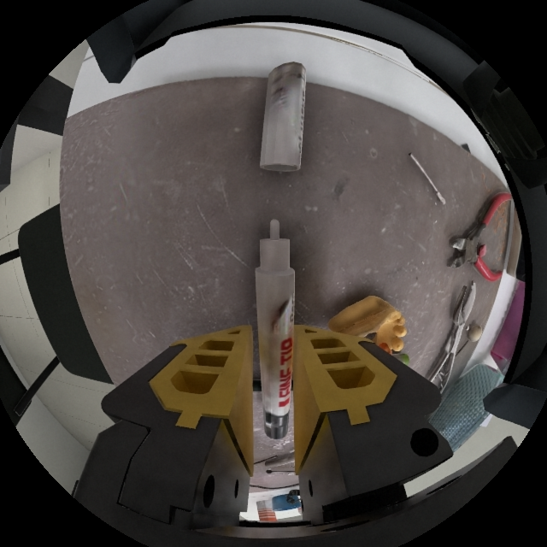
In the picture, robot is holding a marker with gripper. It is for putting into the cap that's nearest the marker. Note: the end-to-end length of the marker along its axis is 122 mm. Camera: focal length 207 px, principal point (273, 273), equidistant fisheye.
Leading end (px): (274, 219)
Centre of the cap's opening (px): (280, 167)
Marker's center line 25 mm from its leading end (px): (275, 285)
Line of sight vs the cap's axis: 79°
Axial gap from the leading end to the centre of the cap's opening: 20 mm
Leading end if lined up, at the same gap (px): (275, 218)
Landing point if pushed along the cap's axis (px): (279, 165)

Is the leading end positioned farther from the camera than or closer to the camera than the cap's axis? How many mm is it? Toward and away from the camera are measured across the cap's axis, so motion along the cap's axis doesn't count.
3 mm closer

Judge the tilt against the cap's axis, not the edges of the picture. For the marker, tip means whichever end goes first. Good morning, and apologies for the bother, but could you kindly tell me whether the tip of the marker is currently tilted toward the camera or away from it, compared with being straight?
Away

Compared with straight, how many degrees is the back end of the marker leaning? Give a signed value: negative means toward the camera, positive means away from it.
-4°

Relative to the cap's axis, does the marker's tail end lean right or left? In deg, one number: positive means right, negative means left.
+5

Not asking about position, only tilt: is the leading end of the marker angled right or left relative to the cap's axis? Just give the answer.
Left
